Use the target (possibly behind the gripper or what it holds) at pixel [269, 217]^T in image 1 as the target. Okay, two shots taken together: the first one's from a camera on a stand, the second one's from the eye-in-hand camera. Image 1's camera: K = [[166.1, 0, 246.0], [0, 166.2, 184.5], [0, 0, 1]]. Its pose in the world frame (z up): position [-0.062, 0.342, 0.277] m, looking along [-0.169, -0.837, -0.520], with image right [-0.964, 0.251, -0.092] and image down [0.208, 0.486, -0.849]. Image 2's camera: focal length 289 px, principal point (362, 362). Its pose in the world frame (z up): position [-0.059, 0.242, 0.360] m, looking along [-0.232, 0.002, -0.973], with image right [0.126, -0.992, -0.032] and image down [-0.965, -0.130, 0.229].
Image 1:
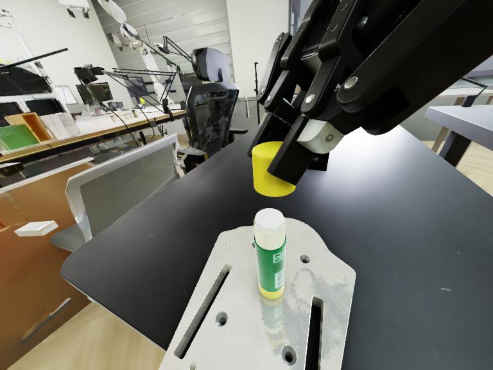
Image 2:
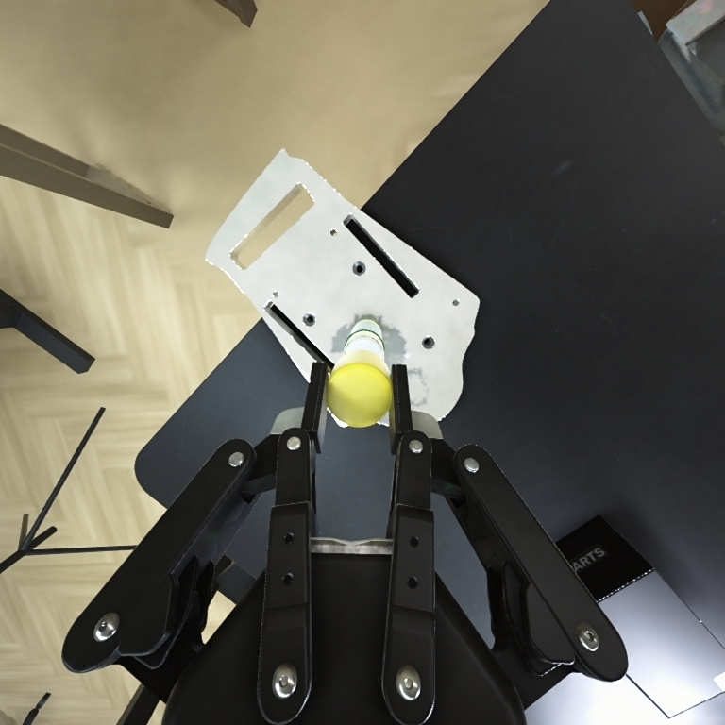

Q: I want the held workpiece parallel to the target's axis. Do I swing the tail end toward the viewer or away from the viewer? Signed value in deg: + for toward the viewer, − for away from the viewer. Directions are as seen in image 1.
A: 0
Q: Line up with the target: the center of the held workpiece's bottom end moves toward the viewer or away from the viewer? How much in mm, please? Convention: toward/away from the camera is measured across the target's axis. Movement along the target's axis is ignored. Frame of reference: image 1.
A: toward, 2 mm
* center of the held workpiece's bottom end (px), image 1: (274, 185)
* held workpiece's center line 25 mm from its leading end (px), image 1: (274, 154)
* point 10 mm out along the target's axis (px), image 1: (269, 207)
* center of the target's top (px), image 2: (363, 357)
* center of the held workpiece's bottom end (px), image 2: (361, 377)
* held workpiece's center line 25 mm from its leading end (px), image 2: (358, 393)
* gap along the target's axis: 31 mm
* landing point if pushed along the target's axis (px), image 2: (362, 364)
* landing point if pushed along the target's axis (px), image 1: (274, 215)
